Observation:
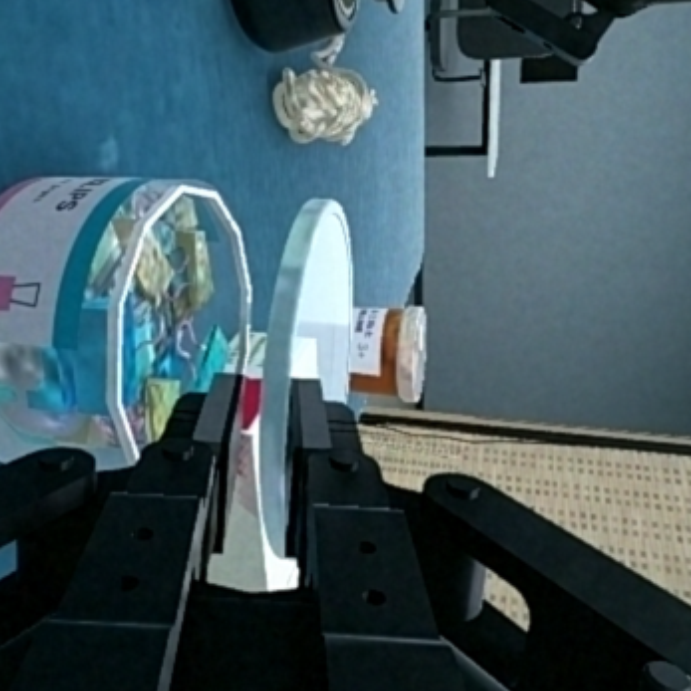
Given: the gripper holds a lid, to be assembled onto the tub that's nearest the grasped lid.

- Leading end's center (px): x=306, y=373
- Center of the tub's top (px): x=196, y=337
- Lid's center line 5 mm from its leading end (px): x=322, y=375
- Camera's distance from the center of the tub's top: 22.6 cm
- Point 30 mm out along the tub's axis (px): x=286, y=344
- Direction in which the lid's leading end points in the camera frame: [-0.97, -0.06, 0.22]
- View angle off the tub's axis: 65°
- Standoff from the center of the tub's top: 38.6 mm
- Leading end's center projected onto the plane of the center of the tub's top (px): x=187, y=363
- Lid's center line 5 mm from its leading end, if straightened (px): x=322, y=375

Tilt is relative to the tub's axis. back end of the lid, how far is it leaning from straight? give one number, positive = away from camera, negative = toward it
+5°

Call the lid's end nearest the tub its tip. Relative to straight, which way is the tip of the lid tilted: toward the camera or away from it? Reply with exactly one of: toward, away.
toward

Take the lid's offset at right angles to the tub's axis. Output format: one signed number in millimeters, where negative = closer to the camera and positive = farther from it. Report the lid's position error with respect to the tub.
-5.2

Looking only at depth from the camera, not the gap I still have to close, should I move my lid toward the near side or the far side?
Toward the far side.

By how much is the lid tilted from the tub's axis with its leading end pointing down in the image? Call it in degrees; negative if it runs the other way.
-1
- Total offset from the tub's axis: 9.8 mm
